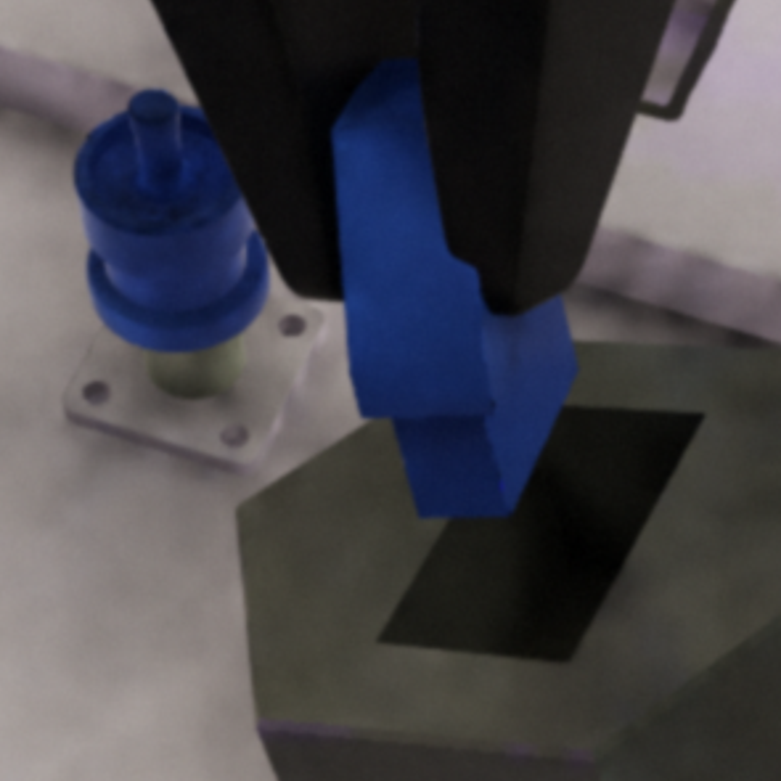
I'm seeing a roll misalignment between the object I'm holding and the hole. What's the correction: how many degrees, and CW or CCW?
9° CW
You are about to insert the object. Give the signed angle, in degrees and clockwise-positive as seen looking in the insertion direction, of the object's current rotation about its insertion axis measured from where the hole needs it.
-9°
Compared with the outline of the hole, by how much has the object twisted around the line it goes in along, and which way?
Anticlockwise, 9°.
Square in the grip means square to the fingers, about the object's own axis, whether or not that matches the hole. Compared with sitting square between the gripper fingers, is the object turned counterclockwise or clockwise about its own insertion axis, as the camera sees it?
Counterclockwise
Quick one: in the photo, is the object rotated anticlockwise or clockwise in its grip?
It's rotated anticlockwise in its grip.
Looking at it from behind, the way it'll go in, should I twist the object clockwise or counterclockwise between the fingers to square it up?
clockwise
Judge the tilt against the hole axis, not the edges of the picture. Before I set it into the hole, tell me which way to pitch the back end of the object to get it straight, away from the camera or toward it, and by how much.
Toward the camera by 5°
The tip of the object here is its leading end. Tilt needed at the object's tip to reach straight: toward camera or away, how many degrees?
Away, 5°
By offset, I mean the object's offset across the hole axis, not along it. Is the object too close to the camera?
Yes.
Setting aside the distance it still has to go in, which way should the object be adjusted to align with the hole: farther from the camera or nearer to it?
Farther
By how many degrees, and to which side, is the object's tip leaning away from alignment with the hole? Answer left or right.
3 degrees, left
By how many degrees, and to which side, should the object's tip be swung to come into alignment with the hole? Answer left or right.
3 degrees, right
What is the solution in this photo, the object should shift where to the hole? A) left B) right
B
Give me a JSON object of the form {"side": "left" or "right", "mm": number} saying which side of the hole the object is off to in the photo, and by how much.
{"side": "left", "mm": 1.0}
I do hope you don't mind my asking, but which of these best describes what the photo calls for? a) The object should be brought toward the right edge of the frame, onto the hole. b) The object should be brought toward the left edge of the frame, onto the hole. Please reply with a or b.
a
